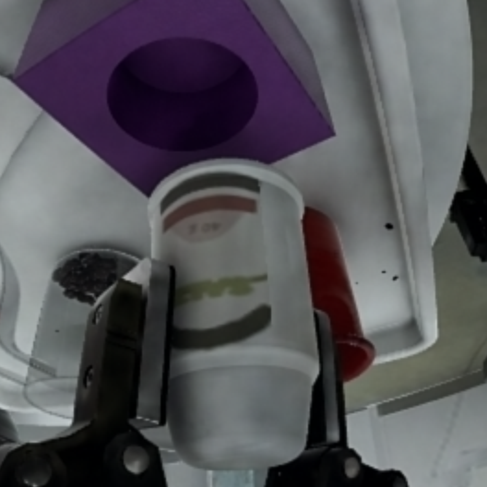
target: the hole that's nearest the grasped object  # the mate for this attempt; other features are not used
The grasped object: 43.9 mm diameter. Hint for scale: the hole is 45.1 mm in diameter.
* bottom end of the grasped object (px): (225,208)
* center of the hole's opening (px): (182,99)
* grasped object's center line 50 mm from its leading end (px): (235,376)
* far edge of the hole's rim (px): (185,151)
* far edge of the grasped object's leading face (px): (225,250)
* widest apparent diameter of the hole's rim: 152 px
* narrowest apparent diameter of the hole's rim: 113 px
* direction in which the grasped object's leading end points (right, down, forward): [-0.06, -0.72, 0.69]
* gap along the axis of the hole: 0.028 m
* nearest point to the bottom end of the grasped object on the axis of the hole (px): (181,171)
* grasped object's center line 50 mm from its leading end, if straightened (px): (238,377)
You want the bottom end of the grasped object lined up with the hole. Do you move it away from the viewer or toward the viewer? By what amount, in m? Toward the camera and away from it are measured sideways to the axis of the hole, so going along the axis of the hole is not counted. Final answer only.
toward, 0.017 m
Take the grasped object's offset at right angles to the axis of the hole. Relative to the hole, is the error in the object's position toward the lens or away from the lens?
Away from the lens
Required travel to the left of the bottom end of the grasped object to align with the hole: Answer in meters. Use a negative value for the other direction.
0.012
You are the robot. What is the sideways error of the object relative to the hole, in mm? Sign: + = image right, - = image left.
+12 mm
